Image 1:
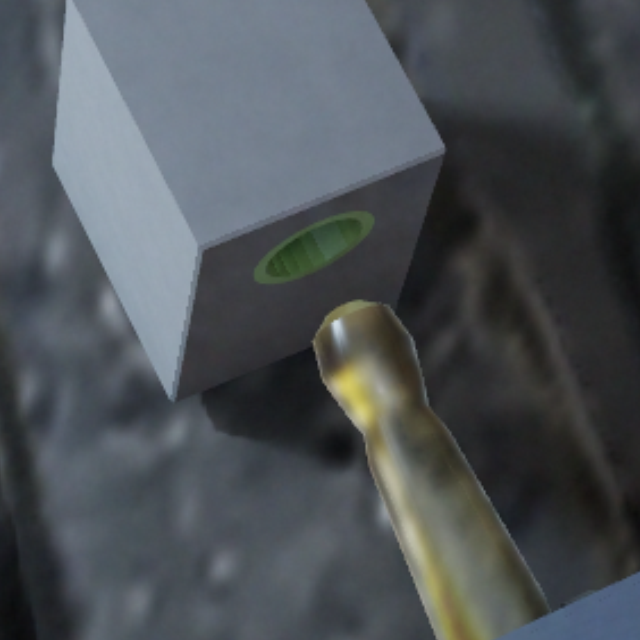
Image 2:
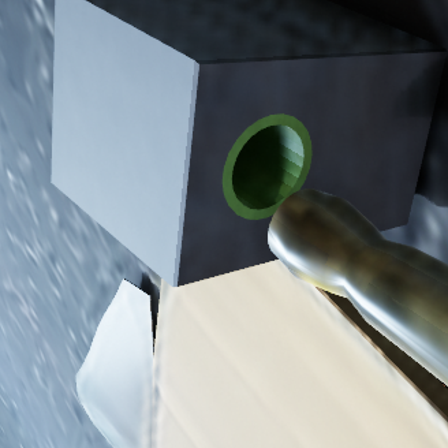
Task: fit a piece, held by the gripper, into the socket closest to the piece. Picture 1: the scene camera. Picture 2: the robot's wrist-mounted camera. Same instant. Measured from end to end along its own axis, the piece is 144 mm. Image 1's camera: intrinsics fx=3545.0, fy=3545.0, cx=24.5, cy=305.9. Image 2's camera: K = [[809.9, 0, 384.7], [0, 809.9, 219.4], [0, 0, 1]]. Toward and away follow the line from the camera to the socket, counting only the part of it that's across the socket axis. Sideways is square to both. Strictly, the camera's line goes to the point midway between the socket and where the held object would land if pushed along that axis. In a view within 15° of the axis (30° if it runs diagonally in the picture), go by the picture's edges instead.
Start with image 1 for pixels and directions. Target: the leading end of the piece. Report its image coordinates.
(344, 309)
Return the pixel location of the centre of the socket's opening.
(313, 248)
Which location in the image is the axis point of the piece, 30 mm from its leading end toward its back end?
(455, 550)
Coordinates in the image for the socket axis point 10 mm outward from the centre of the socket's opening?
(352, 322)
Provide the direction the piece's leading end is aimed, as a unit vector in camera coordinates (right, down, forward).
[-0.37, -0.88, 0.31]
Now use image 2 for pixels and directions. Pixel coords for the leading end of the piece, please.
(286, 215)
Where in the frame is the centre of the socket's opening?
(269, 168)
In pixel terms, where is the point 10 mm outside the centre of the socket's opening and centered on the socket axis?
(317, 198)
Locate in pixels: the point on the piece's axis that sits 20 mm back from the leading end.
(406, 296)
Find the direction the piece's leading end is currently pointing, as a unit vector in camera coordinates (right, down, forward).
[-0.73, -0.44, 0.52]
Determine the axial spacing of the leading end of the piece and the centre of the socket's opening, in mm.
9.9 mm
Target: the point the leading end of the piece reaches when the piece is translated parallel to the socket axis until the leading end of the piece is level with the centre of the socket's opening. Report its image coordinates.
(238, 183)
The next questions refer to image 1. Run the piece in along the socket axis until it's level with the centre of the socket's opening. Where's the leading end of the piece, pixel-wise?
(306, 235)
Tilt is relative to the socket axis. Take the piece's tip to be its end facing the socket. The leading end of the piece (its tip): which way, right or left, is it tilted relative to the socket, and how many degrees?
Right, 3°
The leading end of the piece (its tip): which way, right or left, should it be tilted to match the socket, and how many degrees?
Left, 3°
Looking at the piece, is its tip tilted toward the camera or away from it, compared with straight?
toward
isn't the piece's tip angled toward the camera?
yes
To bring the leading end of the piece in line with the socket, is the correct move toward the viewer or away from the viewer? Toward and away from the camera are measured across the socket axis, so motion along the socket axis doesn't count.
Away
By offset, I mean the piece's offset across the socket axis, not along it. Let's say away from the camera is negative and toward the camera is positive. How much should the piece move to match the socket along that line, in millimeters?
-5.0 mm
